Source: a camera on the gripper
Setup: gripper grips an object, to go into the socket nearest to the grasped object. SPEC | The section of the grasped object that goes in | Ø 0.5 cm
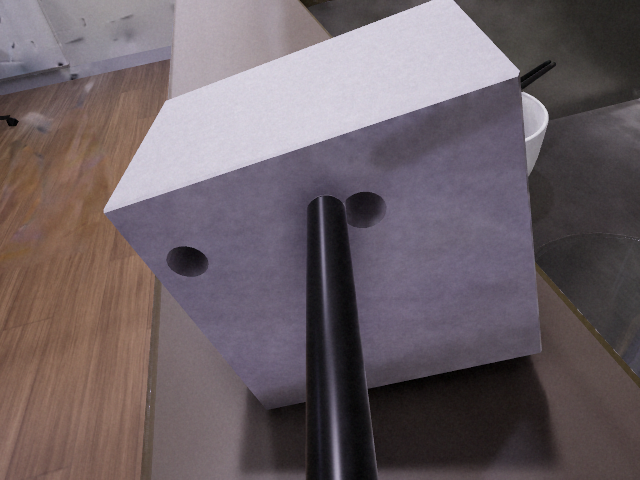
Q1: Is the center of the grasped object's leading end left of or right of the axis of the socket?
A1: Left
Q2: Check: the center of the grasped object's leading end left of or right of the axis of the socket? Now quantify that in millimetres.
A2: 4.7 mm left
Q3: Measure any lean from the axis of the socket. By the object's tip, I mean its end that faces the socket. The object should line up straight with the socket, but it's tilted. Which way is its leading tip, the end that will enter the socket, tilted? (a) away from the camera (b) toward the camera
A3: b
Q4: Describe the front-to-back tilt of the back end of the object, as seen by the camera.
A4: Leaning away from the camera
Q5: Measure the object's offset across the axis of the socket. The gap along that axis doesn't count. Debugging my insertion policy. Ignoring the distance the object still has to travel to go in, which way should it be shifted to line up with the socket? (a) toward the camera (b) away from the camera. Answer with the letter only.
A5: b
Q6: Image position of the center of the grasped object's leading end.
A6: x=325, y=206
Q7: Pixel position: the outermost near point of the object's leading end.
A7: x=323, y=190
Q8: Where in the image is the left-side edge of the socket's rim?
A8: x=341, y=212
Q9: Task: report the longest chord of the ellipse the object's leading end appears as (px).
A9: 39
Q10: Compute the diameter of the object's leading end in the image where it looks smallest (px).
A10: 30
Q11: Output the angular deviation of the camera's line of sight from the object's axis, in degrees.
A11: 39
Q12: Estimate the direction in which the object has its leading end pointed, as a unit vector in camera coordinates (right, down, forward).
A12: [-0.03, -0.68, 0.74]
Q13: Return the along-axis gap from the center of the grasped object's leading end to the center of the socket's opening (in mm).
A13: 4.4
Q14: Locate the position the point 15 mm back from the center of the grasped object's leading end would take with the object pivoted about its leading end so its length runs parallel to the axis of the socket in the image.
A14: x=329, y=301
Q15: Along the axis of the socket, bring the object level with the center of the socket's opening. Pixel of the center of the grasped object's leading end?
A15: x=324, y=185
